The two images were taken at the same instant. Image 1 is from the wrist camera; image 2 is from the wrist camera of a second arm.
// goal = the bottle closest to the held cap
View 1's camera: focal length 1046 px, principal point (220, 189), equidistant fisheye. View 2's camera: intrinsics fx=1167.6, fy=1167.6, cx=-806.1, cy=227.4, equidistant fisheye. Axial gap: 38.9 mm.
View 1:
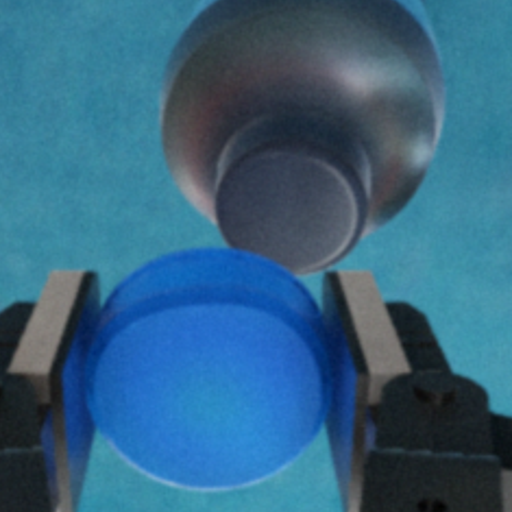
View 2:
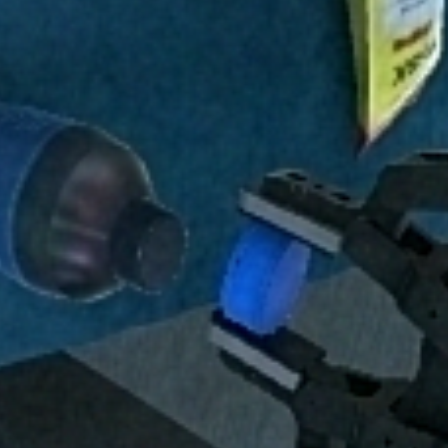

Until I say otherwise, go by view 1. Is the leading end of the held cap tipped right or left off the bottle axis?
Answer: left
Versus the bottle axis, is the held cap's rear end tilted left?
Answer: no
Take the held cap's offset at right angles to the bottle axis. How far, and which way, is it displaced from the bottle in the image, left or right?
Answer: 9.5 mm left
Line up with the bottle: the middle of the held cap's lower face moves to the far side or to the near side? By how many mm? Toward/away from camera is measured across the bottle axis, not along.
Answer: 2.7 mm to the near side
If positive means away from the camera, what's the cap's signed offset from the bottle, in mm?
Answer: +2.7 mm
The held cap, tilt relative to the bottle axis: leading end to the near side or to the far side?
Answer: far side
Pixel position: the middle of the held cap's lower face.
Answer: (210, 348)
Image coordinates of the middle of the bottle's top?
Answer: (290, 215)
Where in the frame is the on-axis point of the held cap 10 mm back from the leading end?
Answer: (210, 380)
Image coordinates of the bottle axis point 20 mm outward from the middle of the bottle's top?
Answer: (283, 274)
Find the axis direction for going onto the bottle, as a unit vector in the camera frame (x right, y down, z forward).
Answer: [0.11, -0.46, 0.88]
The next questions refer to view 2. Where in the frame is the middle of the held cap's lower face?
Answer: (250, 263)
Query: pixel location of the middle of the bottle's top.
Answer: (164, 253)
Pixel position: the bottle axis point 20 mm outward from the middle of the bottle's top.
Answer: (205, 273)
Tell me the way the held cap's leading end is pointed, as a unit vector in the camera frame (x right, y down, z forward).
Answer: [-0.22, -0.38, 0.90]
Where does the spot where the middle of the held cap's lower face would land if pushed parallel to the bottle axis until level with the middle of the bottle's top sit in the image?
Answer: (165, 225)
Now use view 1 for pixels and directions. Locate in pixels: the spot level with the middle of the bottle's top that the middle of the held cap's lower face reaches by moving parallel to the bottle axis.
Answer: (235, 220)
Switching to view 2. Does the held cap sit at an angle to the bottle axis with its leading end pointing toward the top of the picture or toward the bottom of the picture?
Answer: up
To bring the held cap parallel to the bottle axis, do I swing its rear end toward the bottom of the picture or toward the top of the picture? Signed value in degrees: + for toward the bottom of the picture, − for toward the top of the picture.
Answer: -3
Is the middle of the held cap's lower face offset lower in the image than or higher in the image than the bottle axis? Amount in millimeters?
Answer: 8.5 mm higher
